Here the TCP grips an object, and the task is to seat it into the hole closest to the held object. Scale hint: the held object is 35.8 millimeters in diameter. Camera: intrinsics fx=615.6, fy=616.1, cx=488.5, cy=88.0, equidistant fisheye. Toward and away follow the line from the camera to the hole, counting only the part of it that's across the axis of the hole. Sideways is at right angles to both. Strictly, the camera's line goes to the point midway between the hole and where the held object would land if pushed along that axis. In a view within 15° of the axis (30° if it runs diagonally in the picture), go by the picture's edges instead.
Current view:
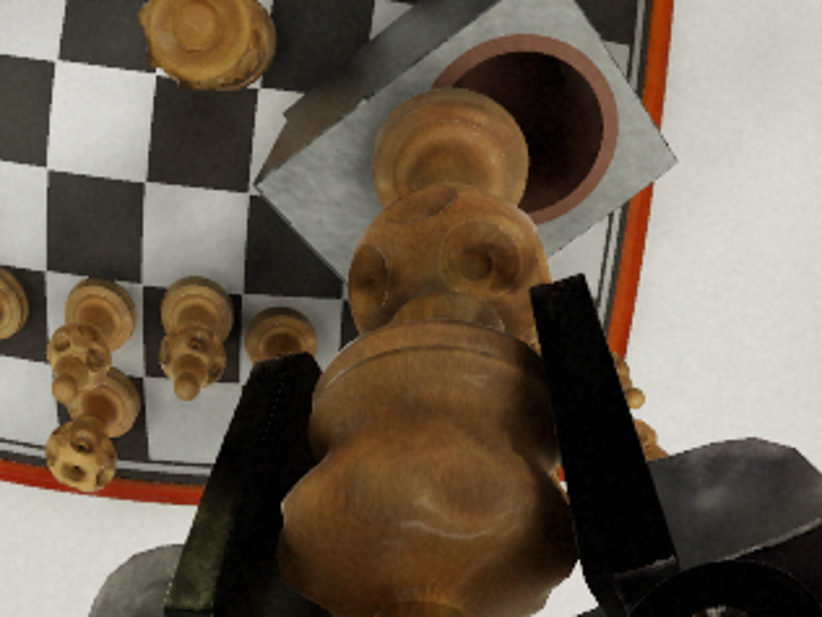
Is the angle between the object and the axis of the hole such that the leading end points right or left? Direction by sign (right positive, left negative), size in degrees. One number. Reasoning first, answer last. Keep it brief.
Leading end at [449, 160]
50 mm back along its center line: [452, 279]
If it were straight, that would be at [478, 276]
The difference has a component of 24.9 px left
At about 6.35 px/mm, that's 24.9 / 6.35 = 3.9 mm
Its rear end leans asin(3.9 / 50) = 4° that way, so its leading end points right
So: 4
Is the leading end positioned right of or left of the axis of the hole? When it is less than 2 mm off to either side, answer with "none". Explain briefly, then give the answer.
Leading end at [449, 160], hole at [520, 136]
Gap along the axis ≈ 2.5 mm
Pushed straight in, it lands at [448, 156]
Its miss has a component of 74.4 px left
Scale that way ≈ 4.26 px/mm
Offset = 74.4 / 4.26 = 17.5 mm
So: left
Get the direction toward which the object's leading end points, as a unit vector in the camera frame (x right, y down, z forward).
[-0.07, -0.26, 0.96]
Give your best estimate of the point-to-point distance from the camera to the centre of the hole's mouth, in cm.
14.5 cm
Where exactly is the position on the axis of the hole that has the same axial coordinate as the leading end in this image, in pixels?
[522, 140]
